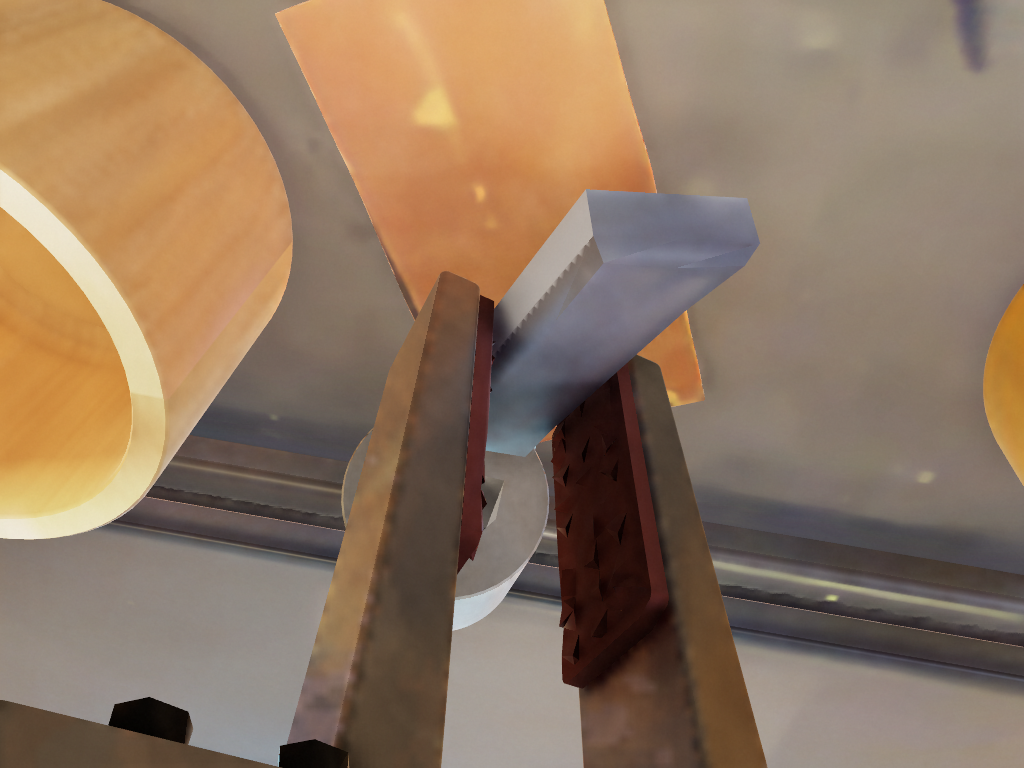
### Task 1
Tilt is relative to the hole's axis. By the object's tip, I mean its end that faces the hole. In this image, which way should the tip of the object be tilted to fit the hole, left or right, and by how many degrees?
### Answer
Right, 17.0 degrees
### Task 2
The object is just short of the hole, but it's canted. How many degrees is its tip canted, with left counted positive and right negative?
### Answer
+17.0°
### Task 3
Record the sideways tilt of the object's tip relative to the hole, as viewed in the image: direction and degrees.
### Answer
Left, 17.0°
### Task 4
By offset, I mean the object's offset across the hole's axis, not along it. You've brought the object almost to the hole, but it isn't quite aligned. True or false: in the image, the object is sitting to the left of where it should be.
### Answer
False
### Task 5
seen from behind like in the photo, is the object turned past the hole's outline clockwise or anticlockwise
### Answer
anticlockwise
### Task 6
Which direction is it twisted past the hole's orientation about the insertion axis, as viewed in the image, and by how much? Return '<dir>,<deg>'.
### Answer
counterclockwise,15.1
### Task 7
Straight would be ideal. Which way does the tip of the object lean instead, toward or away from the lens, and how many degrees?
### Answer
Toward the lens, 8.5°
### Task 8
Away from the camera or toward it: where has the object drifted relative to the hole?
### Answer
Away from it
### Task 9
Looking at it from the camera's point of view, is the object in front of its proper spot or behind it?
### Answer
behind
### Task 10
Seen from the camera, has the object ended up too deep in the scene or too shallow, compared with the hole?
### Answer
Too deep
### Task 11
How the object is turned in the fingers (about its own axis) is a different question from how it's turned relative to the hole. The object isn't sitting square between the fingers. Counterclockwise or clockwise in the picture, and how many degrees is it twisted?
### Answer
Counterclockwise, 14.9°
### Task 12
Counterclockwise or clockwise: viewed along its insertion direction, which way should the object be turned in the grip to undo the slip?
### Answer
It should be turned clockwise in the grip.
